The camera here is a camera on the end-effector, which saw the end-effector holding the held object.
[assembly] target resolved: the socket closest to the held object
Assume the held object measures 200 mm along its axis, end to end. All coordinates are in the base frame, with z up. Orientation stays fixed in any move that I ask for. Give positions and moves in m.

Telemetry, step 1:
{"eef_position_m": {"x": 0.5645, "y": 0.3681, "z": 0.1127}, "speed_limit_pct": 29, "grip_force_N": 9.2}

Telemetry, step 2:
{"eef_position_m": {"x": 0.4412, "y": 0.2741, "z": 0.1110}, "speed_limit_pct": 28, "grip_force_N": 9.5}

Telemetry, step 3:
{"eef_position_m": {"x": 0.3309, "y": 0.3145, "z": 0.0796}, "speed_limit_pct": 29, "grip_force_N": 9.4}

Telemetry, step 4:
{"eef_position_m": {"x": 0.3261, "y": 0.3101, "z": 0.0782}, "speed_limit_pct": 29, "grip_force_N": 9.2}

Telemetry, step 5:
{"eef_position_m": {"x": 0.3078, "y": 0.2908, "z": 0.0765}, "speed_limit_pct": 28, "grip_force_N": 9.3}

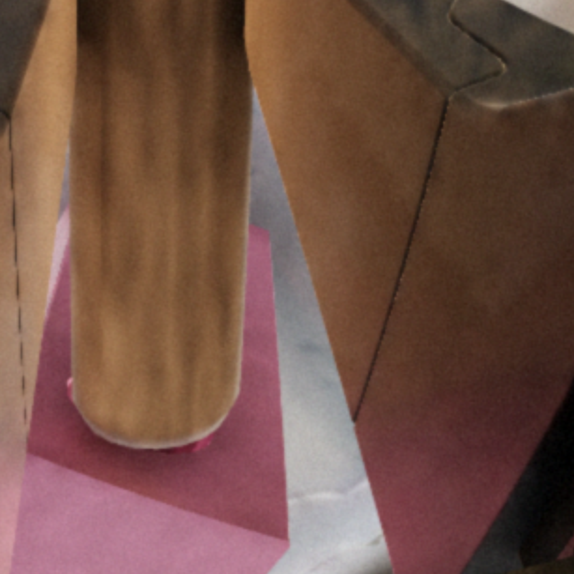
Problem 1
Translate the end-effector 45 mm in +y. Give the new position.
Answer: {"x": 0.3078, "y": 0.3358, "z": 0.0765}
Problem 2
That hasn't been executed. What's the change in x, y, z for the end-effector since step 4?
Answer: {"x": -0.0183, "y": -0.0193, "z": -0.0017}
